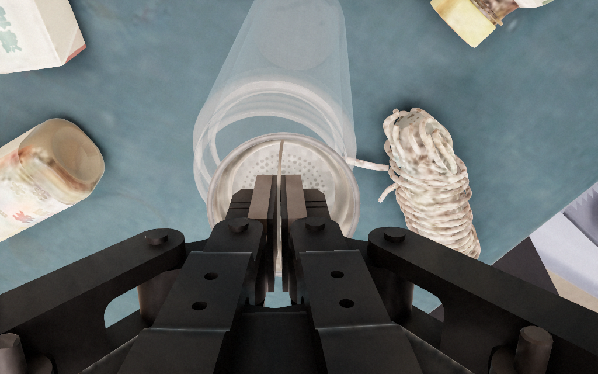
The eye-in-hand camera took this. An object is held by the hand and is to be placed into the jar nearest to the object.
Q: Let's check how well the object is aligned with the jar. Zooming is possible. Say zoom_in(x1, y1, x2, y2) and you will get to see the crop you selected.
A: zoom_in(160, 50, 430, 320)
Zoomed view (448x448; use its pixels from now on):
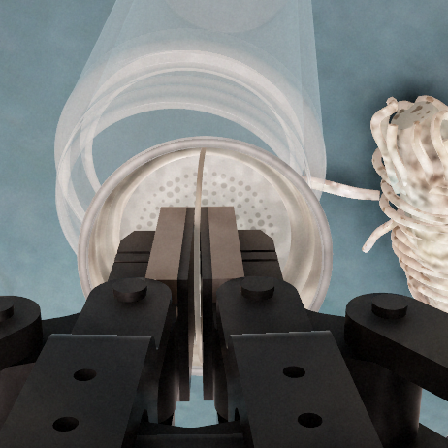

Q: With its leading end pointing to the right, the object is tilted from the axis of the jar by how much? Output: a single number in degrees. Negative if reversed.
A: -2

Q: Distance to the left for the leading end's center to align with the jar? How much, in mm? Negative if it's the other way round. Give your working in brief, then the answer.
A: Leading end at (205, 238), jar at (181, 214)
Gap along the axis ≈ 8.4 mm
Pushed straight in, it lands at (208, 216)
Its miss has a component of 26.9 px to the right
Scale that way ≈ 4.39 px/mm
Offset = 26.9 / 4.39 = 6.1 mm
=> +6.1

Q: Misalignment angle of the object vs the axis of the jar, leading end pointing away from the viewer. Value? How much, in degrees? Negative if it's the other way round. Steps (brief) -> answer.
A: If it were straight, the object would be seen about 37° from end-on
It's seen about 19° from end-on
Its rear end leans 37 - 19 = 18° toward the viewer, so its leading end points away from the viewer
=> +18

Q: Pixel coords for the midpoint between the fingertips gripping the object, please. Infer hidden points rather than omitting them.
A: (197, 265)

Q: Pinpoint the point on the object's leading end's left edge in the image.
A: (107, 224)

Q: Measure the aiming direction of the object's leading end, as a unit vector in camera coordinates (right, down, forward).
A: [-0.03, -0.31, 0.95]
